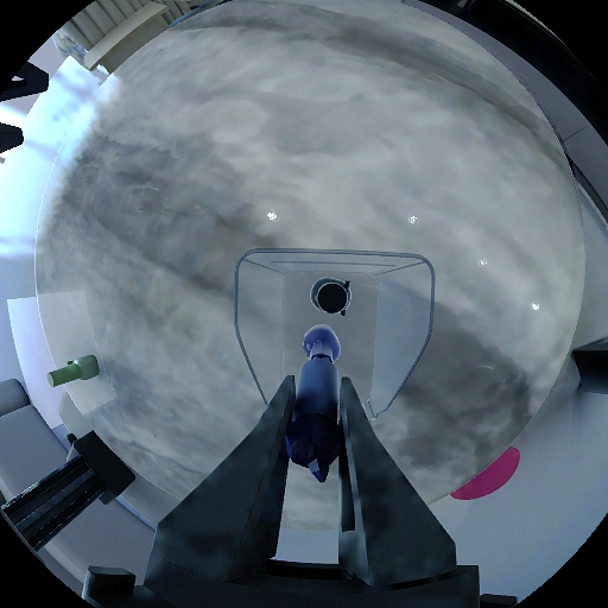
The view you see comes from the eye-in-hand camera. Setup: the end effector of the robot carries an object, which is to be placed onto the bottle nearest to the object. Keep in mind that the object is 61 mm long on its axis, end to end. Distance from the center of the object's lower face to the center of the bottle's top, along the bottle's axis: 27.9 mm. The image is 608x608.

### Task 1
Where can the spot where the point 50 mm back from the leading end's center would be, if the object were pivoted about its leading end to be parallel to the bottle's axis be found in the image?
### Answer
[314, 422]
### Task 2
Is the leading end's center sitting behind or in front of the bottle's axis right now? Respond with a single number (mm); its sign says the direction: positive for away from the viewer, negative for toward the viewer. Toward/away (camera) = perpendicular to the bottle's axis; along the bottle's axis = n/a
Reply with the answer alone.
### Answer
-3
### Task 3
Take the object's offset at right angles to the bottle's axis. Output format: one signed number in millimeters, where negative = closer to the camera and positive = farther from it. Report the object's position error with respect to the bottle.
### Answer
-3
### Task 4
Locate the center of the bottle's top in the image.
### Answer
[320, 364]
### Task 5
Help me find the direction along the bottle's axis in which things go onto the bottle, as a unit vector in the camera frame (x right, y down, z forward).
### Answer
[0.09, -0.06, 0.99]
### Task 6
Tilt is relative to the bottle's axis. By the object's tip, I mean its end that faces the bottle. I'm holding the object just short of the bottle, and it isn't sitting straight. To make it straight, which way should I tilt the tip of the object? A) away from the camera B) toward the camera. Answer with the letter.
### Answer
A
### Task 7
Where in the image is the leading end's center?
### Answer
[319, 374]
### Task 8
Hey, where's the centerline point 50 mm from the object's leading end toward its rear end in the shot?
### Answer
[312, 447]
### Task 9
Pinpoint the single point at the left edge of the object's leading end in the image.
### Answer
[299, 373]
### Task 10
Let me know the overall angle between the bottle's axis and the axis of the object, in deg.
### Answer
14.0°
